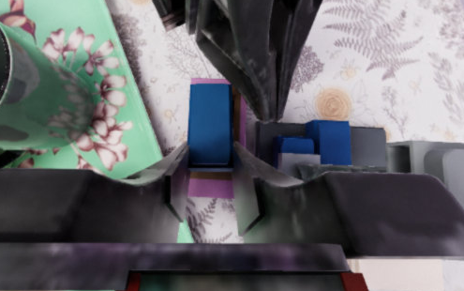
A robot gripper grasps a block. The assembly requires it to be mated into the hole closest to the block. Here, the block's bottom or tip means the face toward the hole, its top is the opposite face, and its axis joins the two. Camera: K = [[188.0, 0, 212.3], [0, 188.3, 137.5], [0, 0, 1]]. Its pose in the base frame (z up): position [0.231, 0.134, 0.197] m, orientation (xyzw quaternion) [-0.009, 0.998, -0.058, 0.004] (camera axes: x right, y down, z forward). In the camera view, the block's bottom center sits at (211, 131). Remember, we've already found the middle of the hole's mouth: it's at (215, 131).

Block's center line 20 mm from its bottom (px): (210, 122)
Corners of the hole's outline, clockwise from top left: (198, 93), (236, 95), (233, 170), (193, 168)
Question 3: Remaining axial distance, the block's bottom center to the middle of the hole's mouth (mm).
Hard to tell when looking along the axis: about 1 to 18 mm. A side view would help.
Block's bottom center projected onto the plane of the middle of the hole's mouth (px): (211, 133)
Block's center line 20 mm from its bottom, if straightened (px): (210, 127)
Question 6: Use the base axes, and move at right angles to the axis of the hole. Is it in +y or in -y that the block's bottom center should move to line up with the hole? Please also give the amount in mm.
-y, 2.1 mm
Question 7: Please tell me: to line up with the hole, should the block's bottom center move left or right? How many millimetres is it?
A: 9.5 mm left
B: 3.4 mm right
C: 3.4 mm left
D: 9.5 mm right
B
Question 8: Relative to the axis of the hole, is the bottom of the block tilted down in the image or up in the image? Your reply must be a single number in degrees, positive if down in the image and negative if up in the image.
10.3
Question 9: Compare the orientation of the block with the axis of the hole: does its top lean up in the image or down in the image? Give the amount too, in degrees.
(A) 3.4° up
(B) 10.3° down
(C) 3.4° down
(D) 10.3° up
D
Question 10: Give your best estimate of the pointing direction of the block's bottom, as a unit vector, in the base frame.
[-0.02, 0.18, -0.98]
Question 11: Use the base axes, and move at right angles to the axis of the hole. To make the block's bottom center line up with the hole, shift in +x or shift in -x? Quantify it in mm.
-x, 3.4 mm
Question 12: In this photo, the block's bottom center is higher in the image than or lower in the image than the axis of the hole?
Lower
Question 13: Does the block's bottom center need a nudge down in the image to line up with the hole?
No
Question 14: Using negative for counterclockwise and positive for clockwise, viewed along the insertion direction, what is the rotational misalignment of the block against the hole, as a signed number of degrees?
-2.3°
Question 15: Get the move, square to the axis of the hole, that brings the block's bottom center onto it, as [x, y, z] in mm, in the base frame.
[-3.4, -2.1, 0.0]
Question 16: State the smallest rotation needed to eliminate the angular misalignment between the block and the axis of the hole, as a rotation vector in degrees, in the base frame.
[-10, -1, 0]
